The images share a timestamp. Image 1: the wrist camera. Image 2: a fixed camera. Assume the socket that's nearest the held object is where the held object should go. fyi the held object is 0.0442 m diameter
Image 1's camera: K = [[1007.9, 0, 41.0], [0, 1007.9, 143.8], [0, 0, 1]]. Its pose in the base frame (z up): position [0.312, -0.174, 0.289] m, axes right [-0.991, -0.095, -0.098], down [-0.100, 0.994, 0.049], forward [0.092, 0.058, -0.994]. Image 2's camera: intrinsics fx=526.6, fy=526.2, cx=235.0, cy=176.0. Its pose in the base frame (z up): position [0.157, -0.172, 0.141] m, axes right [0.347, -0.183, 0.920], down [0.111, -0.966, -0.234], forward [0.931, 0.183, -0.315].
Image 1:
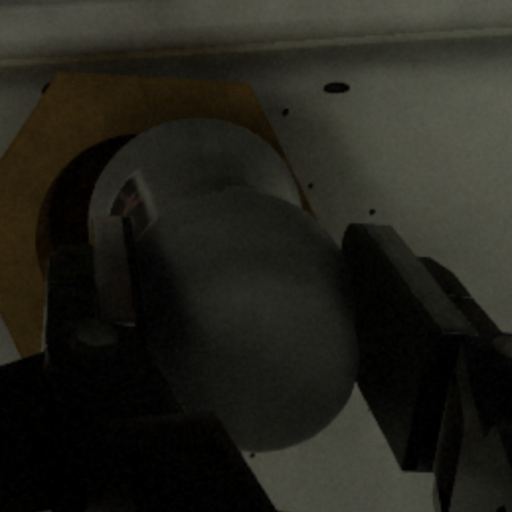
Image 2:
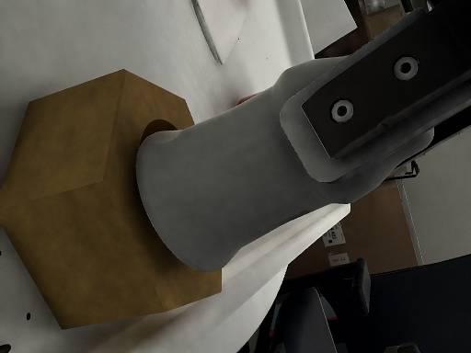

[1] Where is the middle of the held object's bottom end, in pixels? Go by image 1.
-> (193, 220)
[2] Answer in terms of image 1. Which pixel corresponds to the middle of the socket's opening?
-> (142, 240)
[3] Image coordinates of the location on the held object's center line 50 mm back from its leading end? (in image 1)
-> (238, 314)
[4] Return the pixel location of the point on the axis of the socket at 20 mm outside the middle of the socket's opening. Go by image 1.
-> (142, 255)
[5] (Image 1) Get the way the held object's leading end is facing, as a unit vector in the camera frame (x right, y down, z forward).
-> [0.00, -0.23, 0.97]
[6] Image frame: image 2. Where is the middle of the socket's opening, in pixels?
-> (177, 189)
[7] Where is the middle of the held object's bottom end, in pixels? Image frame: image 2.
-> (184, 202)
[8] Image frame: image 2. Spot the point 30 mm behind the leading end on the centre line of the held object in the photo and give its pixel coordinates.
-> (271, 159)
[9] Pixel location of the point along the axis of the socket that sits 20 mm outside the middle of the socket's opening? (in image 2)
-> (235, 174)
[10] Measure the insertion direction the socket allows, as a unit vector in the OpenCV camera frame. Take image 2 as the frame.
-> [-0.92, 0.23, 0.31]
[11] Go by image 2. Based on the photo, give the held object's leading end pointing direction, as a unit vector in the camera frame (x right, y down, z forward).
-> [-0.83, 0.41, 0.38]
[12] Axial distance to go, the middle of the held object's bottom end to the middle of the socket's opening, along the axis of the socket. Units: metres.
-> 0.0063 m
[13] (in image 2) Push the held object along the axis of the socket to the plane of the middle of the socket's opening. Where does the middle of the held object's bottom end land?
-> (166, 206)
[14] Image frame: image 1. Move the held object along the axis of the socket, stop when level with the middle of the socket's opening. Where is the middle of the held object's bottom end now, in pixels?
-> (191, 216)
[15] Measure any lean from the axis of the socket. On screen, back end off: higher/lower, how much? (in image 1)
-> Lower, 11°
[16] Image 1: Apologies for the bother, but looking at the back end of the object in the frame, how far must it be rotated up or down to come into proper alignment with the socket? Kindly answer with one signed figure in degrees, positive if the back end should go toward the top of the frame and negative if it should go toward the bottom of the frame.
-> +11°
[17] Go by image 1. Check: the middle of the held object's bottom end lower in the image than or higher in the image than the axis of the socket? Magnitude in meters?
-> Higher, 0.0053 m
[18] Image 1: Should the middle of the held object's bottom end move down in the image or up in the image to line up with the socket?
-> Down
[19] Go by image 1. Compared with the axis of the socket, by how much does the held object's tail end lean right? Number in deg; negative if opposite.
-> 5
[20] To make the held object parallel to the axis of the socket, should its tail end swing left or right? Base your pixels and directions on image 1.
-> Left
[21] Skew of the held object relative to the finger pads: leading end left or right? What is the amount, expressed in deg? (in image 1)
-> 0°
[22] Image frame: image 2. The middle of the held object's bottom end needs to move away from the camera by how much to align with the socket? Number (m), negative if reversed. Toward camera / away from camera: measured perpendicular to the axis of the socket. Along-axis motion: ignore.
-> 0.0111
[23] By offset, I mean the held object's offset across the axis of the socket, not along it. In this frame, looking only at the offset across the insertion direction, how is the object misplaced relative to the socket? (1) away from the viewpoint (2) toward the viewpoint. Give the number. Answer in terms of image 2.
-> 2
